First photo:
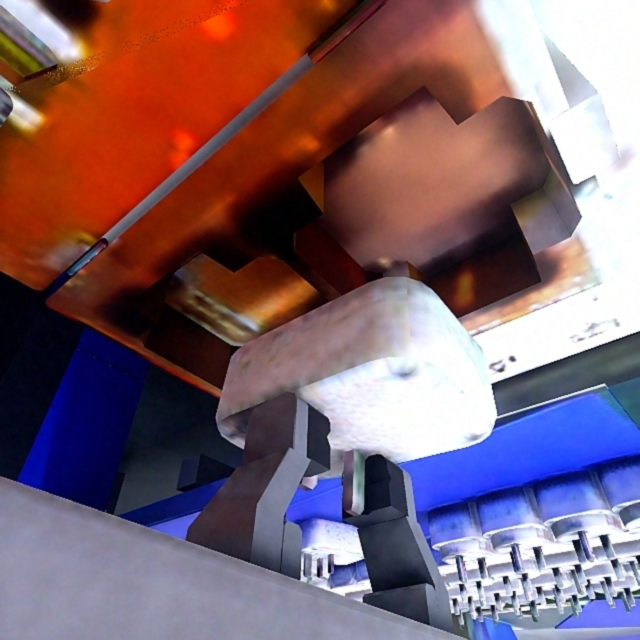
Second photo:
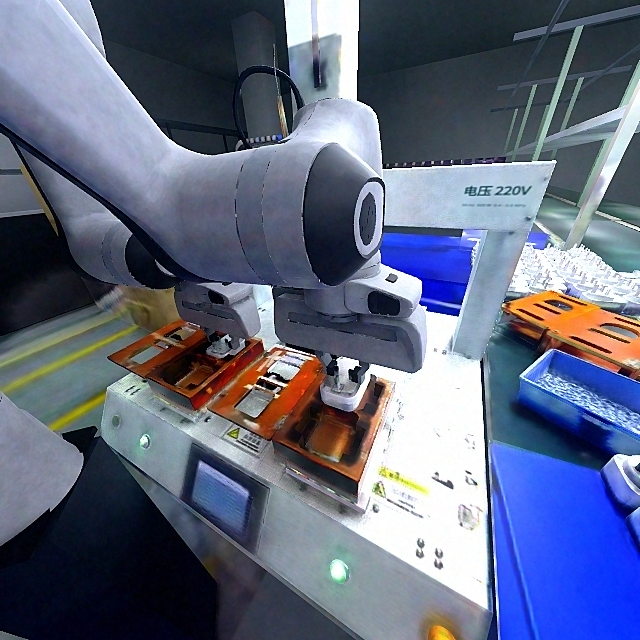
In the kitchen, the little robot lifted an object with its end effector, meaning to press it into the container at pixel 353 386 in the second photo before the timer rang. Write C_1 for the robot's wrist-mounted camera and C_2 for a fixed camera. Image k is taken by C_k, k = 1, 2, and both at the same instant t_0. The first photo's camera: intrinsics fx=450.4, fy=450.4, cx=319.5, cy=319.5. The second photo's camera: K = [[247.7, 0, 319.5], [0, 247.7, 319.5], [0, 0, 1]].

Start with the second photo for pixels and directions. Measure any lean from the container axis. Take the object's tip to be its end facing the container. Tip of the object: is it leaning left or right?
Right.
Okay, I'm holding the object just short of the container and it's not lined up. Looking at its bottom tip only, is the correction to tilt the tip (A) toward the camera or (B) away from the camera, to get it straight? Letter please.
A
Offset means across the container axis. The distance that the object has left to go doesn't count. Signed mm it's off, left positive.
11 mm
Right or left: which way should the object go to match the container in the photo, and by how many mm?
Right, 11 mm
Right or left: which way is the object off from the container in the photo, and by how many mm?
Left, 11 mm
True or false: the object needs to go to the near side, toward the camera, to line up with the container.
False
